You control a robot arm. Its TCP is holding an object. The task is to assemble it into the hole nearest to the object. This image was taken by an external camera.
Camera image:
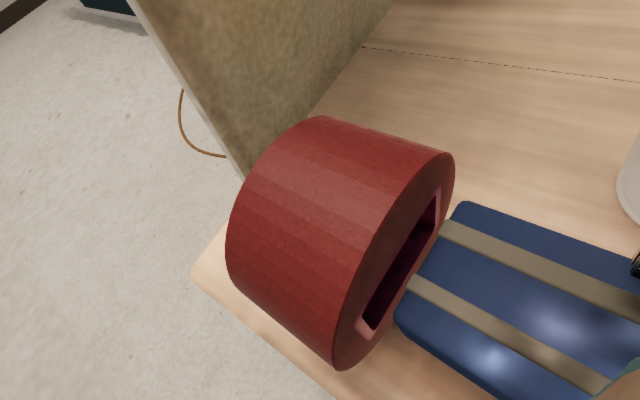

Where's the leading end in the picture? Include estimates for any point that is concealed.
(429, 266)

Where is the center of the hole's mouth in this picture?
(403, 264)

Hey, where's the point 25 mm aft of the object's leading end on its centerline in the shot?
(492, 298)

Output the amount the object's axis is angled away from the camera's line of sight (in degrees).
77

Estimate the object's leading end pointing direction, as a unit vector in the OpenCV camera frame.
[-0.74, -0.36, 0.57]

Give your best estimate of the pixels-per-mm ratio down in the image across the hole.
2.3

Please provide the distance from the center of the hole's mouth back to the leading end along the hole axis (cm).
0.9

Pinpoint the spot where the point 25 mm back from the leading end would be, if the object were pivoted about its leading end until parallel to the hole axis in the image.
(492, 299)

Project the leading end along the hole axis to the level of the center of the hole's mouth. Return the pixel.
(408, 255)

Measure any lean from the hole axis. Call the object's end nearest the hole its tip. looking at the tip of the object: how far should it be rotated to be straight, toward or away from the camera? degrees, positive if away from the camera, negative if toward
-4°

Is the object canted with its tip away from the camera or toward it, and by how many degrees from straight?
Tip away from the camera, 4°

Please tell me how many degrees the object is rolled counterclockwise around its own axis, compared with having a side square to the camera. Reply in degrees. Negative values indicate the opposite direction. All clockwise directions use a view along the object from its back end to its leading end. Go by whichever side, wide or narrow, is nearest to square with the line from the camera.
-17
